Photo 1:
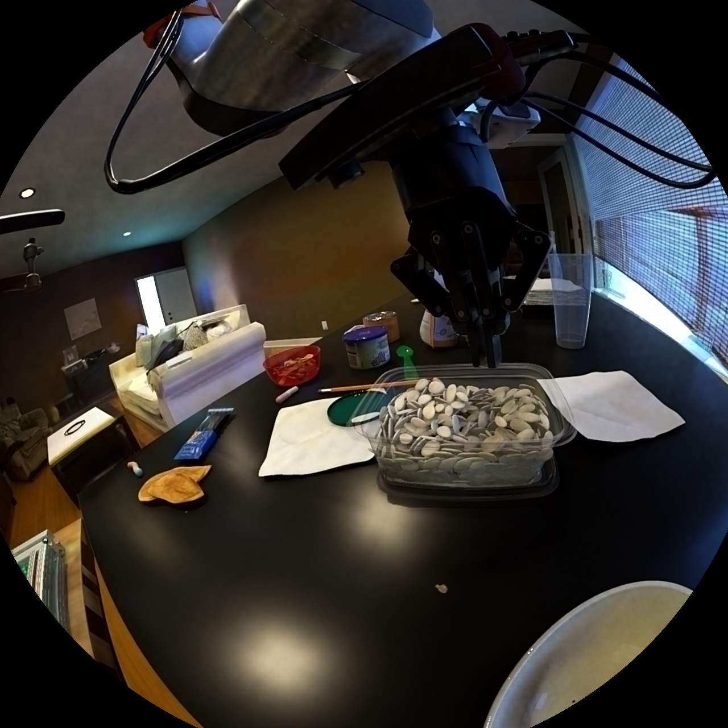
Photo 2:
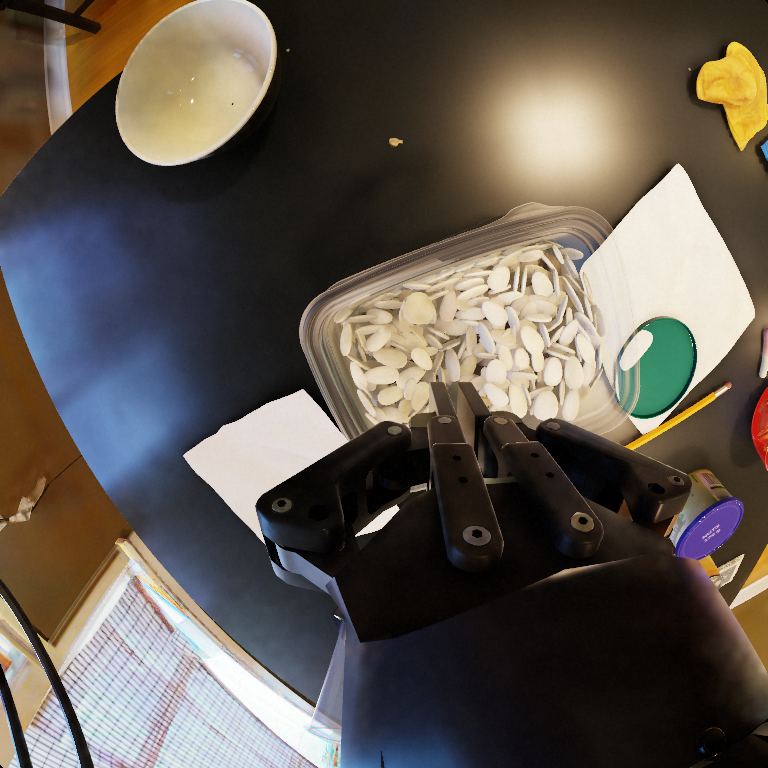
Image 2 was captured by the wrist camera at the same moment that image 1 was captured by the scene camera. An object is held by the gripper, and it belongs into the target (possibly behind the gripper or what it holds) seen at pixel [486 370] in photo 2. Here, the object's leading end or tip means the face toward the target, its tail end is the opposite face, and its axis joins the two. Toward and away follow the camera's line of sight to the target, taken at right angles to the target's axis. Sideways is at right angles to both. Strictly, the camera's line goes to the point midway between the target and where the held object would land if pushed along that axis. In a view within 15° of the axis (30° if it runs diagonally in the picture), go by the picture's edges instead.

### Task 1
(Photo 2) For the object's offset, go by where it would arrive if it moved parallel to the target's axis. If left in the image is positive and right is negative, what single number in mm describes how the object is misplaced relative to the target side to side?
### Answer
+20.3 mm
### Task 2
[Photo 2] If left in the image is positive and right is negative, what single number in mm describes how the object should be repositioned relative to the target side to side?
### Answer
-20.3 mm
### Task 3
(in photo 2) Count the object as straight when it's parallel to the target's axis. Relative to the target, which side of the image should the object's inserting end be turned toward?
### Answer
Right
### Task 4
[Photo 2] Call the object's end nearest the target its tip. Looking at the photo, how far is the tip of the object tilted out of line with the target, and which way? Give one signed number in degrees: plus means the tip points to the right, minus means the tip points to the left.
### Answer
-11°
